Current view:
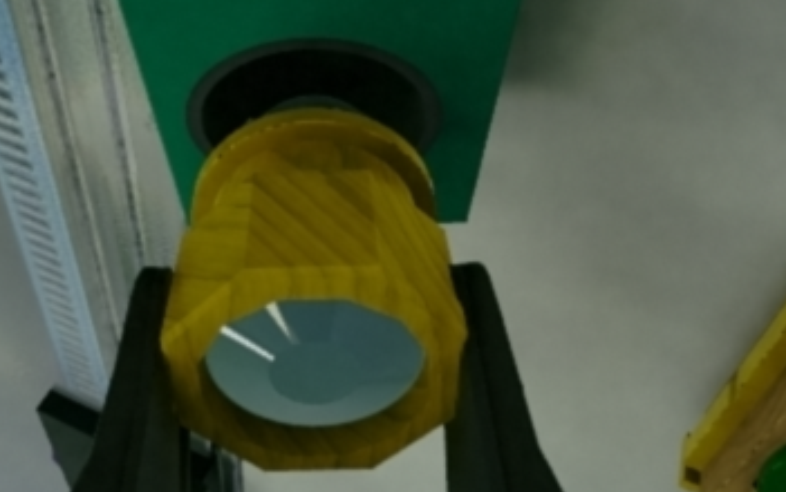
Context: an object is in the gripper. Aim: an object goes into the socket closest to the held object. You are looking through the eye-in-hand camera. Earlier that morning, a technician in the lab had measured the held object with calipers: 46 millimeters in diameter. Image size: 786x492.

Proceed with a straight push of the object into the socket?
No. Swing the object's rear end 21 degrees to the far side, pivoting on its leading end. Then push it straight in.
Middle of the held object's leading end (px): (313, 146)
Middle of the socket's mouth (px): (314, 124)
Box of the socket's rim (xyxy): [201, 49, 427, 184]
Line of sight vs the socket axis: 53 degrees
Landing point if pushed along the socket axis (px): (313, 124)
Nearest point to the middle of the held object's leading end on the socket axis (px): (314, 146)
